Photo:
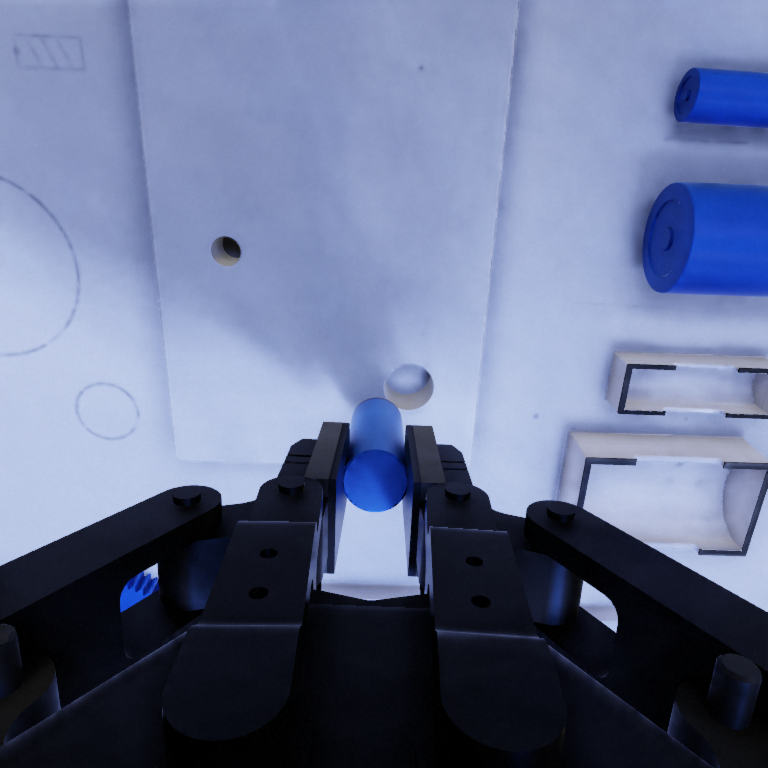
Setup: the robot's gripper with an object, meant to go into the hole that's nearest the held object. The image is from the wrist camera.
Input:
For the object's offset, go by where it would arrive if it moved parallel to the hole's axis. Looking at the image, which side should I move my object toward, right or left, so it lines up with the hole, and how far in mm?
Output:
Right, 10.9 mm
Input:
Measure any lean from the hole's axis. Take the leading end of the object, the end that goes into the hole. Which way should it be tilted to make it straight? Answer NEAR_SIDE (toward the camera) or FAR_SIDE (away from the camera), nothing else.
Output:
NEAR_SIDE
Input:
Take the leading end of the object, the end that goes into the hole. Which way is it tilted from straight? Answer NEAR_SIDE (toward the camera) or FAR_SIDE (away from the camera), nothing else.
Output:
FAR_SIDE
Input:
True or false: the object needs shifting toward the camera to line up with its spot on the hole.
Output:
True
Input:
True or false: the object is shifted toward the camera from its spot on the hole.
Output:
False
